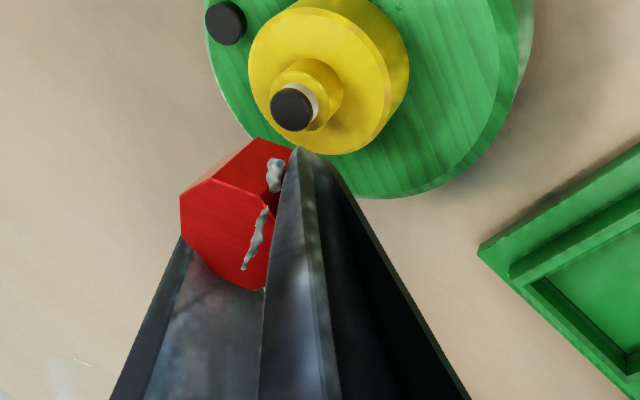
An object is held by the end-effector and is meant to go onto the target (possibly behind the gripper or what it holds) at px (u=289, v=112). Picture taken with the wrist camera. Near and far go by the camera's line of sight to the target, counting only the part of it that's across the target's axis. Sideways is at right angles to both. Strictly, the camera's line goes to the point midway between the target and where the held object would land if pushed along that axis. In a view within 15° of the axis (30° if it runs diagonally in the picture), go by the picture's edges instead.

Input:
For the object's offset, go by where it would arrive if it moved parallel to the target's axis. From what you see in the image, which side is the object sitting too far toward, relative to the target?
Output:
The right

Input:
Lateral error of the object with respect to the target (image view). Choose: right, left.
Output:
Right

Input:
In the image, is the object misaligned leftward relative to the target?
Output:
No

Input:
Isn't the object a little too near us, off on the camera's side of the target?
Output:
No

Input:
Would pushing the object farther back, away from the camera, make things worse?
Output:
Yes
